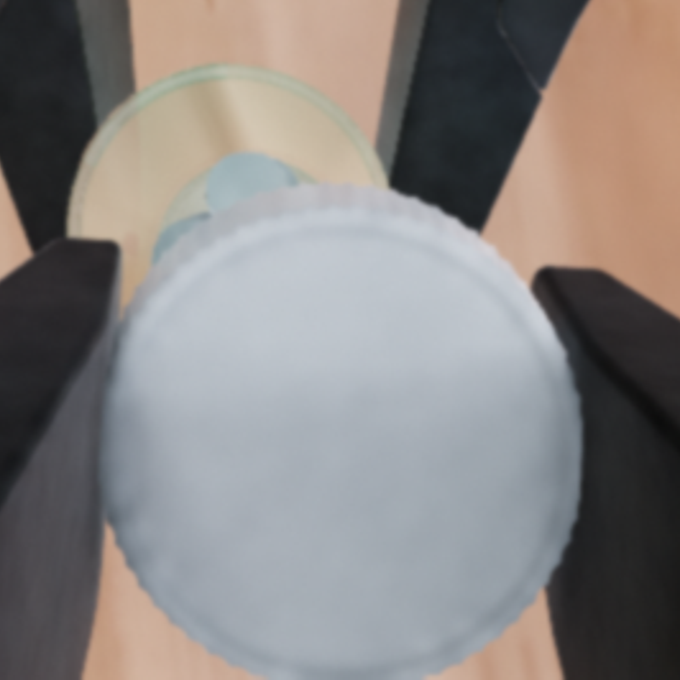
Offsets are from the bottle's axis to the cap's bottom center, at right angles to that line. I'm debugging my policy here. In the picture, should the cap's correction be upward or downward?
Upward
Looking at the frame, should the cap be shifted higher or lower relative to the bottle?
Higher
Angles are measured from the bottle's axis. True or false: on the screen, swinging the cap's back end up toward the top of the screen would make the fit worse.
False
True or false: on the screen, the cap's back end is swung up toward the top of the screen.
False
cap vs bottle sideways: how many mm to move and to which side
6.2 mm, left
